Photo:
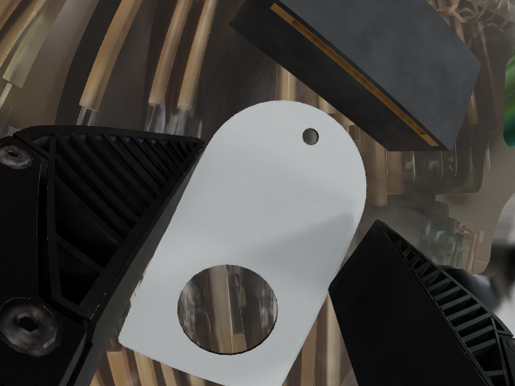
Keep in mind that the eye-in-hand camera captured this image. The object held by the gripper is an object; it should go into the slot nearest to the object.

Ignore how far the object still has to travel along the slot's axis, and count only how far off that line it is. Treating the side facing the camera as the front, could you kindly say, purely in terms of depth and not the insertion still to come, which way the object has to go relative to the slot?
Toward the front
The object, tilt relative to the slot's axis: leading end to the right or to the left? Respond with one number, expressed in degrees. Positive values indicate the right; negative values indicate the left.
-5
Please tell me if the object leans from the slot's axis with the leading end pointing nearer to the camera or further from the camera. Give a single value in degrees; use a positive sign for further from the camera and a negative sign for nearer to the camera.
-1
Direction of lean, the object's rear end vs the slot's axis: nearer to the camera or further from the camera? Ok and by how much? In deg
1° further
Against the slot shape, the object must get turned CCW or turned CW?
CW
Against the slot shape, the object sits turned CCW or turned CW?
CCW
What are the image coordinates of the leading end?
[321, 111]
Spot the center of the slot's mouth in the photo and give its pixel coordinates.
[364, 82]
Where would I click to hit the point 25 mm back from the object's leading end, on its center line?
[286, 187]
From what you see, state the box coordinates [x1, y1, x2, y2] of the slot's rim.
[289, 19, 426, 134]
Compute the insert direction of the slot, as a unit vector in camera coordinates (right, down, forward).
[0.49, -0.82, 0.31]
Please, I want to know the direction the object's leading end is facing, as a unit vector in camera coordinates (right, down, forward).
[0.41, -0.86, 0.30]
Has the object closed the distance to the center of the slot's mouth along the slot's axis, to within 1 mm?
no
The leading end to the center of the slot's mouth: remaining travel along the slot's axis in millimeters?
8 mm
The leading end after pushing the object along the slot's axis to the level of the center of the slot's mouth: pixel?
[334, 89]
